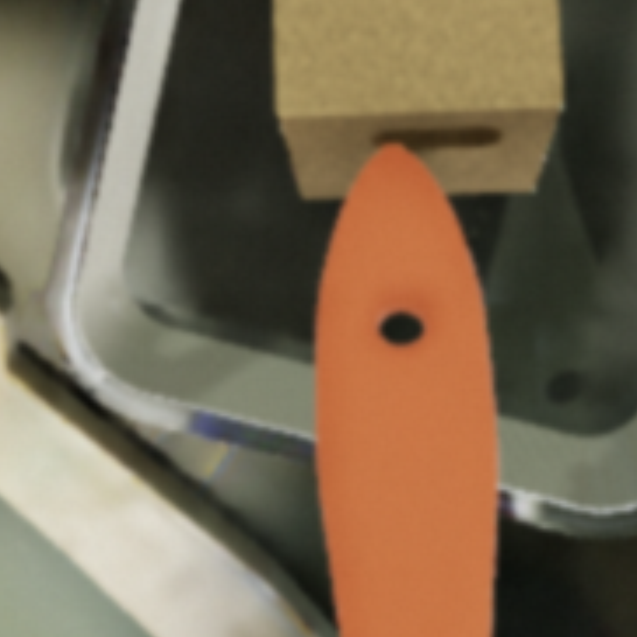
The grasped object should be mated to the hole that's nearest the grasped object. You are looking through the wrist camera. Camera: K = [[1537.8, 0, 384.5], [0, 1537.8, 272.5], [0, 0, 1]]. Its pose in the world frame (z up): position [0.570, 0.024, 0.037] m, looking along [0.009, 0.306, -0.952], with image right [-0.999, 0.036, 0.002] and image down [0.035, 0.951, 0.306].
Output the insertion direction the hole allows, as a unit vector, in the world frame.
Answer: [0.00, -0.88, -0.48]
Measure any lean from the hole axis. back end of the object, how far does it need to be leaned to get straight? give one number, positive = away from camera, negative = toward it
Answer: +11°
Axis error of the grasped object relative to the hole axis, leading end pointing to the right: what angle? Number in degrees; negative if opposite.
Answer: -1
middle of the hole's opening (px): [437, 138]
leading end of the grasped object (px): [392, 151]
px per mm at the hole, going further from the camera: 2.0
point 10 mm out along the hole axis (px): [439, 209]
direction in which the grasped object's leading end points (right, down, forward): [-0.04, -0.93, 0.37]
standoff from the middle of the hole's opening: 1.4 mm
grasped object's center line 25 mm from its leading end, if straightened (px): [399, 330]
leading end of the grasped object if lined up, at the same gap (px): [437, 148]
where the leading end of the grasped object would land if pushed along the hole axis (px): [392, 141]
